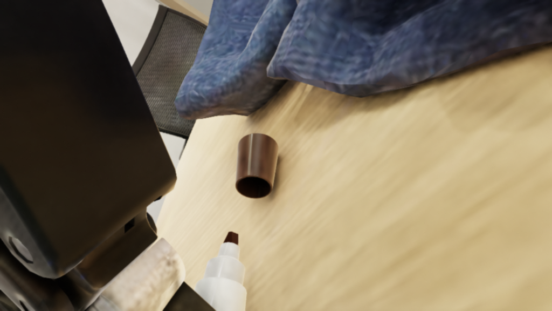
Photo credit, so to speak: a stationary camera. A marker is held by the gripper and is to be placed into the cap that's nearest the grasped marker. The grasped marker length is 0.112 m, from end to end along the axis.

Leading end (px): (234, 231)
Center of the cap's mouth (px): (253, 187)
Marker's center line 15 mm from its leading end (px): (226, 271)
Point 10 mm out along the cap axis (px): (251, 207)
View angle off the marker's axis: 59°
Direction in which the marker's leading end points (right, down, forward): [0.09, -0.69, 0.71]
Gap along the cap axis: 22.5 mm
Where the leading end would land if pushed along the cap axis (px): (241, 182)
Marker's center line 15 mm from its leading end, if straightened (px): (228, 272)
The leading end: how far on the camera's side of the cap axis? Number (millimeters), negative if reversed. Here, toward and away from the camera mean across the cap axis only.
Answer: 2.5
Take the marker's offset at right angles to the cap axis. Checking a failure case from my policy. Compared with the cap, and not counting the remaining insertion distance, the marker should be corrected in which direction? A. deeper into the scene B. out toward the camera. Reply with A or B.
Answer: A
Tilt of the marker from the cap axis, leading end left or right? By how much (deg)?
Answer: 3° right
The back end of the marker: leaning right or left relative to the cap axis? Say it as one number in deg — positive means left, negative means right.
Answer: 3
